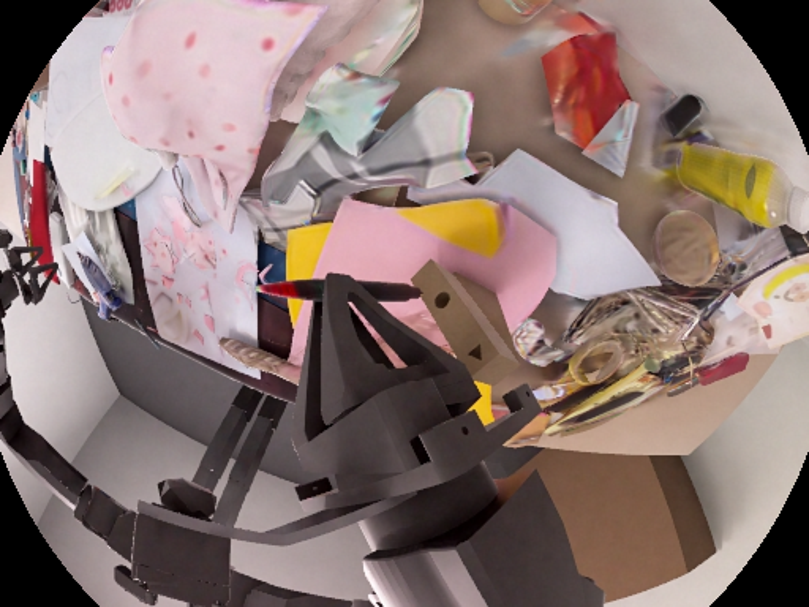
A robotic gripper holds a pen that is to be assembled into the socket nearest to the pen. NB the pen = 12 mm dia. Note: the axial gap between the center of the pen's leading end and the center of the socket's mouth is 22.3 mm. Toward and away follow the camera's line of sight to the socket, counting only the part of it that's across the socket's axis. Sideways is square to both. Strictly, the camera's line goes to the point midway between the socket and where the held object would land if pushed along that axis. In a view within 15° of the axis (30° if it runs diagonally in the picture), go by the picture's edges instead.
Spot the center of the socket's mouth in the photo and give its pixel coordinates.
(442, 300)

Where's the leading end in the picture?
(422, 293)

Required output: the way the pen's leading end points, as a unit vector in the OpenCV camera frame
[0.66, -0.01, 0.75]

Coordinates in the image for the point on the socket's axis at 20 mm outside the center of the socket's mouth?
(426, 290)

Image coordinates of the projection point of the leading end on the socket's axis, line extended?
(423, 288)

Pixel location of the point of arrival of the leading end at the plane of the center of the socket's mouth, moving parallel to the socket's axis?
(440, 304)

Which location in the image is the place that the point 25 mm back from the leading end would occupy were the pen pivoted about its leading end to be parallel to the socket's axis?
(398, 278)

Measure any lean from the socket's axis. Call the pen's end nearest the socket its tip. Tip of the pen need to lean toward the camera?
Yes

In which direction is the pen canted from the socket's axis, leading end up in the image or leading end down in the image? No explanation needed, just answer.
Up

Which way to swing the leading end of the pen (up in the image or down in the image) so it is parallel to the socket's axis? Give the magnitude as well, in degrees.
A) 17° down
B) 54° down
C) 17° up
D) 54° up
A
